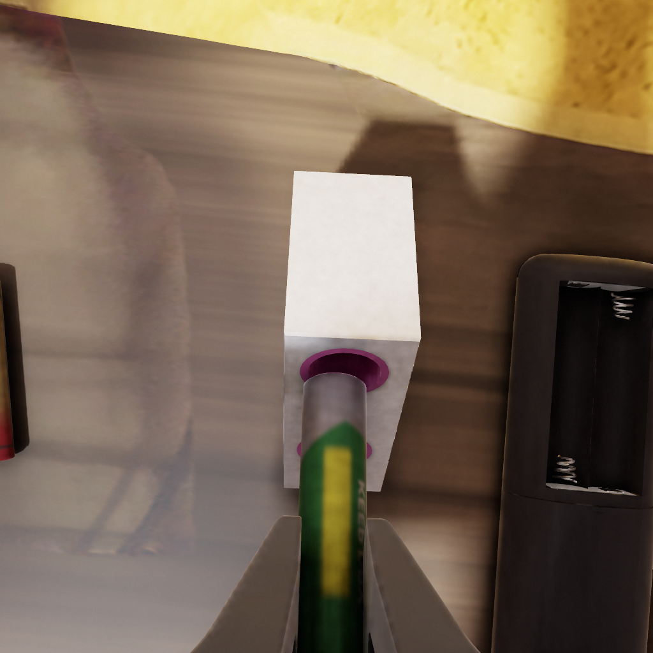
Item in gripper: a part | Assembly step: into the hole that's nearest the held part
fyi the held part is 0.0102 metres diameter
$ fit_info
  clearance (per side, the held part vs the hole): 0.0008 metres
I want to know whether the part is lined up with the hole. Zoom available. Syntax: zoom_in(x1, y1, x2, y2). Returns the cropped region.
zoom_in(190, 300, 500, 610)
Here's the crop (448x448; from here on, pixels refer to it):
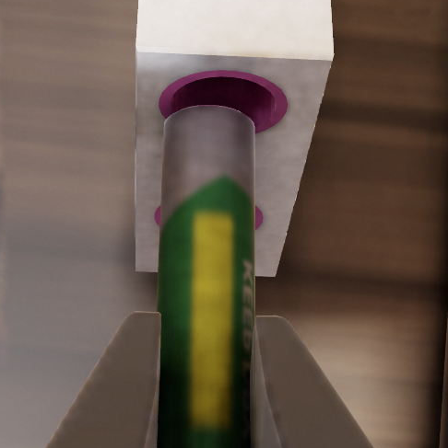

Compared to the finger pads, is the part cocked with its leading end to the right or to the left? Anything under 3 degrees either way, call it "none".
none

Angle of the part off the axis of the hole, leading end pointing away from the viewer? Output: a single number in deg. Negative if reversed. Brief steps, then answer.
If it were straight, the part would be seen about 59° from end-on
It's seen about 64° from end-on
Its rear end leans 64 - 59 = 5° away from the viewer, so its leading end points toward the viewer
So: -5

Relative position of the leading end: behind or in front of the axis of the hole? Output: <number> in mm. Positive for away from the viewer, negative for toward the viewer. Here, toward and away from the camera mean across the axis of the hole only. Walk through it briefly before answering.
Leading end at (209, 122), hole at (223, 105)
Gap along the axis ≈ 0.8 mm
Pushed straight in, it lands at (209, 116)
Its miss has a component of 10.6 px away from the viewer
Scale that way ≈ 4.63 px/mm
Offset = 10.6 / 4.63 = 2.3 mm
So: 2.3

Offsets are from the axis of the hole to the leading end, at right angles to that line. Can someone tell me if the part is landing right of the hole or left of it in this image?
It's landing left of it.
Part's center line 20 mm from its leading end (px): (205, 294)
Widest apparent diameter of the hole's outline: 106 px
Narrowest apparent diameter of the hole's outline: 56 px
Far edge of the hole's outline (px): (222, 132)
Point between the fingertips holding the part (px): (205, 362)
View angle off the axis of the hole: 58 degrees
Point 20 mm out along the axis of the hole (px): (221, 272)
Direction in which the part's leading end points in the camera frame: [0.02, -0.87, 0.50]
